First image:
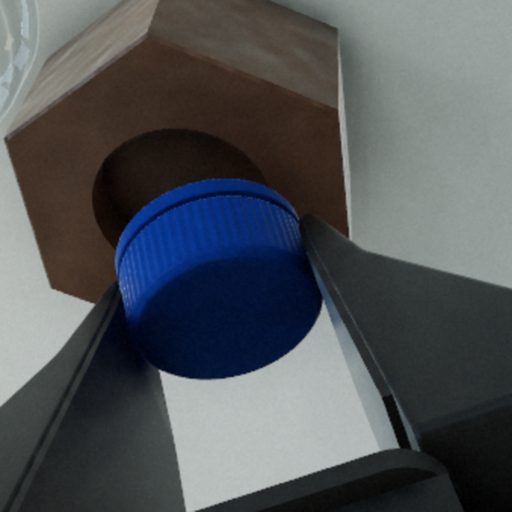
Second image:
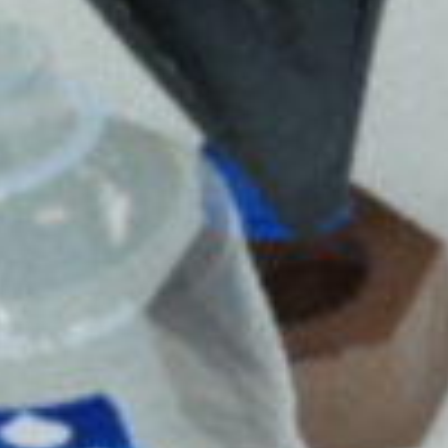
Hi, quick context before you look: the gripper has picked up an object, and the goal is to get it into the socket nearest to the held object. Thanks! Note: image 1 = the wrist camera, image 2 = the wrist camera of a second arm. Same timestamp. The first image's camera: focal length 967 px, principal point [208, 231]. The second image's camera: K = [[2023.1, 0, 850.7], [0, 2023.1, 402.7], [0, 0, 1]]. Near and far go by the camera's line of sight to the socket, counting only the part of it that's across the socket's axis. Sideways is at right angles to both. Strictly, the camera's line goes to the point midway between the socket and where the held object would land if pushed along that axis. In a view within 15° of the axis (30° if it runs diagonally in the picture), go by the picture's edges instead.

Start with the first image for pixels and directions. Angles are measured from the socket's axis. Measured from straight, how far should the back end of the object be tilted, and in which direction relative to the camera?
6°, toward the camera
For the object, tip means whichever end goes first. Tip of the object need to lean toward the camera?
No
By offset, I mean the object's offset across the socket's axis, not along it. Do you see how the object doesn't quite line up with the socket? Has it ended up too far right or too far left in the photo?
It's ended up too far right.
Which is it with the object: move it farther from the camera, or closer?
Move it farther from the camera, 2.0 mm.
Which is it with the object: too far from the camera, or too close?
Too close to the camera, 2.0 mm.
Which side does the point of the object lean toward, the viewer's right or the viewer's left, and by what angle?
The viewer's left, 18°
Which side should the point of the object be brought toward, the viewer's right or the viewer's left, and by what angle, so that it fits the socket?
The viewer's right, 18°
